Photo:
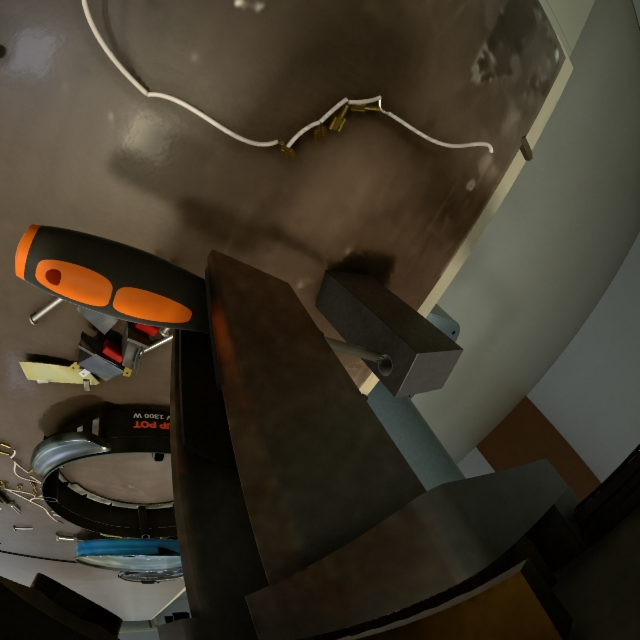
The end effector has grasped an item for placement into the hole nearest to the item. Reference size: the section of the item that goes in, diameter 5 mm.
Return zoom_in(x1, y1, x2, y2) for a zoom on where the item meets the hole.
zoom_in(320, 310, 420, 410)
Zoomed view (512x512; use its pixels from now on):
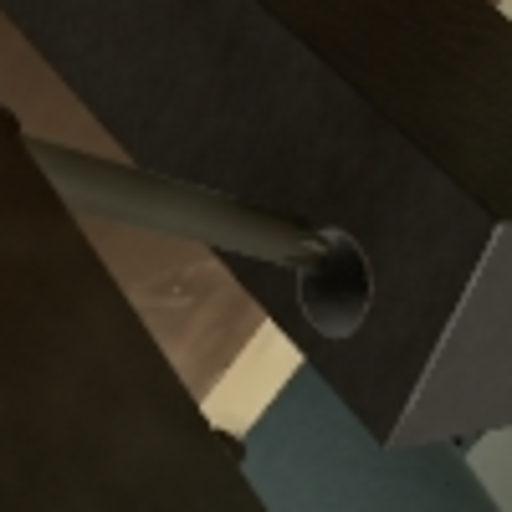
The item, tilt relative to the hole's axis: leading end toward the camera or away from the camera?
Away
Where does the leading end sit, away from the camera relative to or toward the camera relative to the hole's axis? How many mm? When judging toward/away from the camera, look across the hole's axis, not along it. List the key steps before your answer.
Leading end at (325, 249), hole at (333, 283)
Gap along the axis ≈ 4.1 mm
Pushed straight in, it lands at (355, 247)
Its miss has a component of 25.2 px toward the camera
Scale that way ≈ 6.63 px/mm
Offset = 25.2 / 6.63 = 3.8 mm
So: Toward, 3.8 mm
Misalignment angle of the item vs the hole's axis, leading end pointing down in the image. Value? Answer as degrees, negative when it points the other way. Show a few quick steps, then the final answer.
Leading end at (325, 249)
30 mm back along its center line: (125, 194)
If it were straight, that would be at (71, 268)
The difference has a component of 68.0 px up in the image
At about 11.5 px/mm, that's 68.0 / 11.5 = 5.9 mm
Its rear end leans asin(5.9 / 30) = 11° that way, so its leading end points down in the image
So: 11
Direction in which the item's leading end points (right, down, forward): [0.71, 0.25, 0.65]
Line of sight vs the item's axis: 36°
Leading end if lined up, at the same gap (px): (303, 286)
